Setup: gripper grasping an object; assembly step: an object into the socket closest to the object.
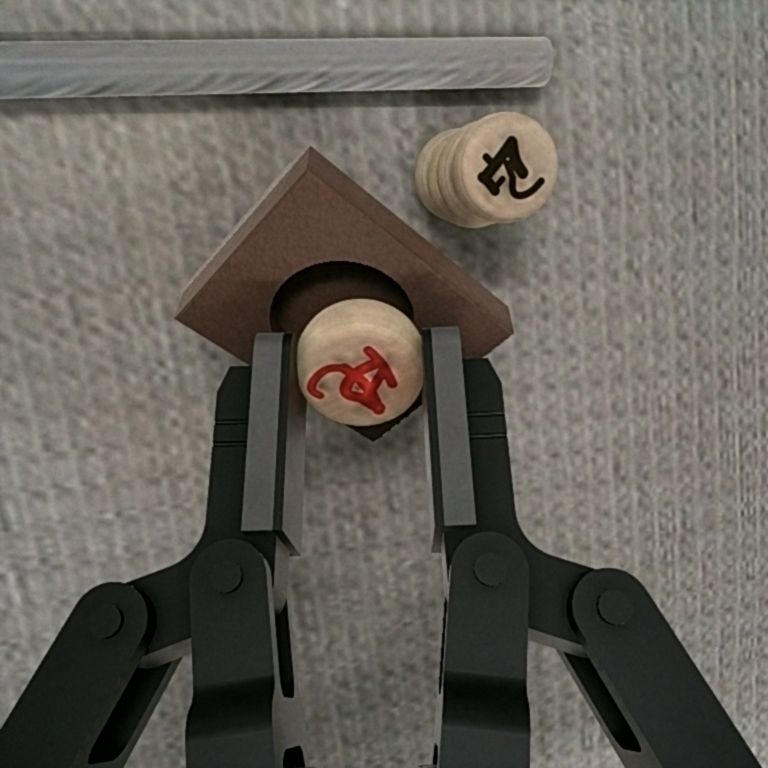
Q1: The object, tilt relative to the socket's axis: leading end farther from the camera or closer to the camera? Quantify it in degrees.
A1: Farther, 5°
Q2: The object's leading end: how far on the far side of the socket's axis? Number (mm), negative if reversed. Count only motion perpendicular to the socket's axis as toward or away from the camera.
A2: -2
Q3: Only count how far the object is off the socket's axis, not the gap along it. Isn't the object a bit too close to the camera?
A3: Yes
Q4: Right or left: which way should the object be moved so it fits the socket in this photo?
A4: left
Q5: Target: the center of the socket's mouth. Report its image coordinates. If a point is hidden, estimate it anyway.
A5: (342, 322)
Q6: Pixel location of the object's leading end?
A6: (361, 347)
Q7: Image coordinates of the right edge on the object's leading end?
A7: (421, 350)
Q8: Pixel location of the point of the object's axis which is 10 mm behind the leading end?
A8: (360, 377)
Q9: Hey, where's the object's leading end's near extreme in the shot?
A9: (365, 295)
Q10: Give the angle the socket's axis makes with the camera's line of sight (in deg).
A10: 37°
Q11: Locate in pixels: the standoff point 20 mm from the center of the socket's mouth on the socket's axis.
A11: (337, 386)
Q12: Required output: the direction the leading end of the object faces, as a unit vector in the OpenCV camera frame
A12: [0.00, -0.60, 0.80]
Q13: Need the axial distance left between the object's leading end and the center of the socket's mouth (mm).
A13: 10 mm
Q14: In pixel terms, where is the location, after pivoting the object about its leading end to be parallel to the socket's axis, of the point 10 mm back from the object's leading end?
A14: (360, 380)
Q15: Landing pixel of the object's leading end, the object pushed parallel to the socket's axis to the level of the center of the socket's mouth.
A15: (362, 317)
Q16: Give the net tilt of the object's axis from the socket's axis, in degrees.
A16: 5°
